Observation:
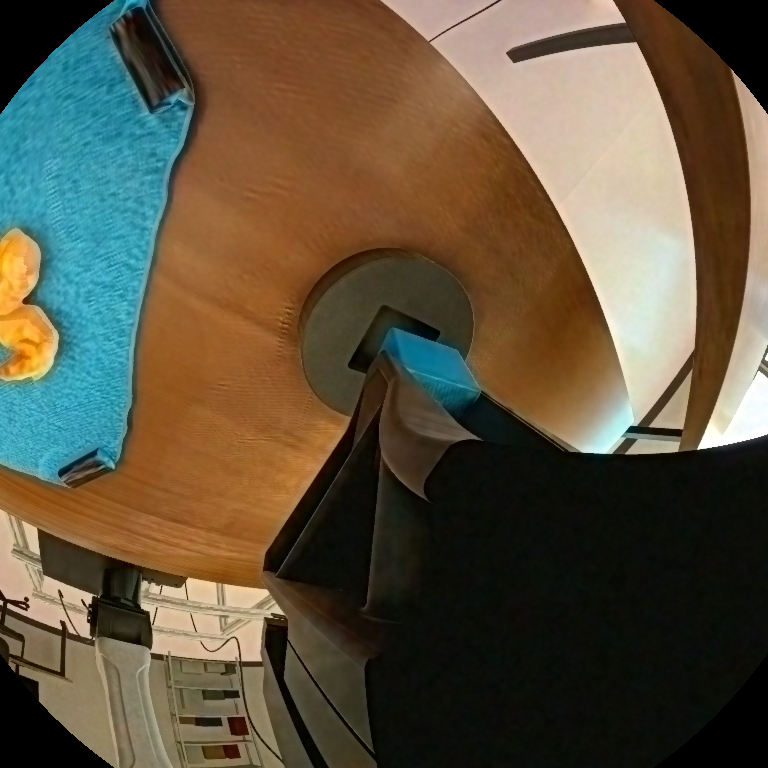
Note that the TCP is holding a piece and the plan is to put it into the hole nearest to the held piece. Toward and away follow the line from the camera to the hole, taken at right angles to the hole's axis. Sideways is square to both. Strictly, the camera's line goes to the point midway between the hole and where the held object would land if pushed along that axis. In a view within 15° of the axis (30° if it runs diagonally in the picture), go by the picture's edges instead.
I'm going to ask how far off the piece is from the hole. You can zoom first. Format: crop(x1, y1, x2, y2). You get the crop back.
crop(330, 240, 530, 440)
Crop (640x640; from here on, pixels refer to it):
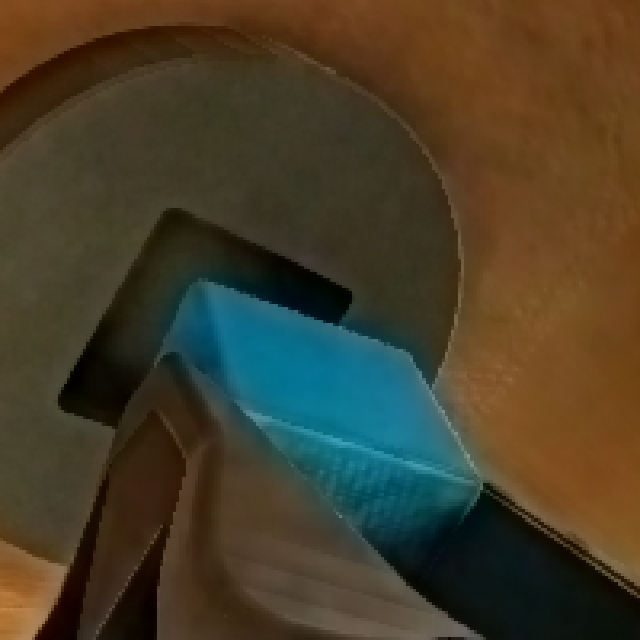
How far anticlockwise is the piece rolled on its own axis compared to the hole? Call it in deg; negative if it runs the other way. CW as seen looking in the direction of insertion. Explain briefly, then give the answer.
Across its leading end, its midline runs from [146, 374] to [361, 442]
Matched to the hole, that would run from [154, 359] to [352, 455]
So it's rolled about 8° anticlockwise
=> +8
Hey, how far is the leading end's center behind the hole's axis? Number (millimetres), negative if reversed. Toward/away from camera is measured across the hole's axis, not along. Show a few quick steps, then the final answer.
Leading end at [258, 409], hole at [209, 348]
Gap along the axis ≈ 21.7 mm
Pushed straight in, it lands at [198, 328]
Its miss has a component of 21.8 px toward the viewer
Scale that way ≈ 5.75 px/mm
Offset = 21.8 / 5.75 = 3.8 mm
=> -3.8
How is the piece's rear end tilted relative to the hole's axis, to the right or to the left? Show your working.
Leading end at [258, 409]
10 mm back along its center line: [272, 454]
If it were straight, that would be at [290, 454]
The difference has a component of 15.3 px to the left
At about 8.58 px/mm, that's 15.3 / 8.58 = 1.8 mm
Its rear end leans asin(1.8 / 10) = 10° that way, so its leading end points to the right
=> left
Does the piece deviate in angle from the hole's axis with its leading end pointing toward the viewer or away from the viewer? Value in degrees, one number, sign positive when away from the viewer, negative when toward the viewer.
+8
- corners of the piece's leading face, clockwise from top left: [192, 272], [413, 350], [312, 525], [104, 467]
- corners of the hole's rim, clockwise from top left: [167, 202], [357, 293], [243, 469], [51, 407]
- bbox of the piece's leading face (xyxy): [104, 272, 413, 525]
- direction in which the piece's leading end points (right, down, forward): [-0.10, -0.57, 0.82]
